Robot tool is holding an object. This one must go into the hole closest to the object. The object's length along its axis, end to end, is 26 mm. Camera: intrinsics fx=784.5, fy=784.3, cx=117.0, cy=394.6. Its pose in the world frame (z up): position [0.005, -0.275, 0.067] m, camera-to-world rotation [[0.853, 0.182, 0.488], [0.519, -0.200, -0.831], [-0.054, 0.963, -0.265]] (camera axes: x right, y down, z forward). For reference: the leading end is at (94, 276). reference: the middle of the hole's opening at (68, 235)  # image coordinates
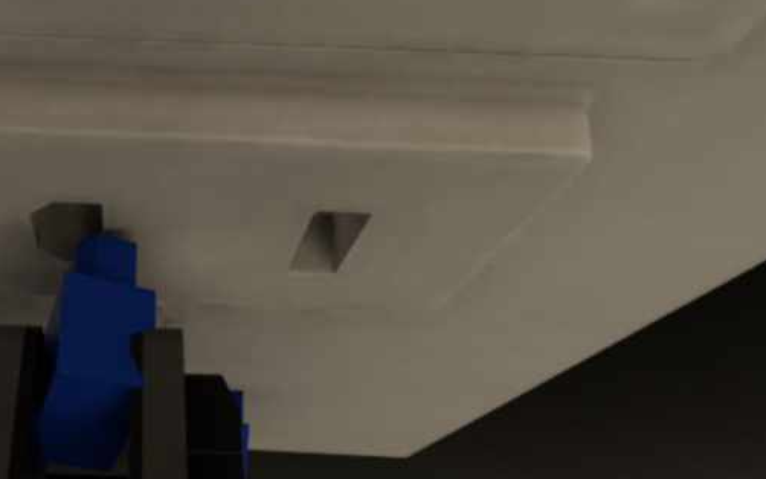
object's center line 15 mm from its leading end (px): (89, 356)
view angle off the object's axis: 46 deg
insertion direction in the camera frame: [0.05, -0.96, 0.27]
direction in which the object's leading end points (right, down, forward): [0.03, -0.82, 0.57]
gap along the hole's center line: 5.5 mm
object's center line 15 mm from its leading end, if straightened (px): (88, 373)
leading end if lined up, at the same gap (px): (66, 269)
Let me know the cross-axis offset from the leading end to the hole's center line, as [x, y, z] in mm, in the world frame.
[-4.4, -0.6, 0.0]
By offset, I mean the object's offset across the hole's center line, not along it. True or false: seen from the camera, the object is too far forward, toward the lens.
False
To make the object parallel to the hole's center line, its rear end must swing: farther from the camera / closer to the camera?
farther
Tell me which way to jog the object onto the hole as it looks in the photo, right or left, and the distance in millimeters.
Left, 4.2 millimeters
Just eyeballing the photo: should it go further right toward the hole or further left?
It should go further left.
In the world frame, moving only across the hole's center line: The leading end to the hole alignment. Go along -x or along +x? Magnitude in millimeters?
4.4 mm -x
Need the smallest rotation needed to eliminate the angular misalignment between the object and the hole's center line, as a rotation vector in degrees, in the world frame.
[17, 9, 0]
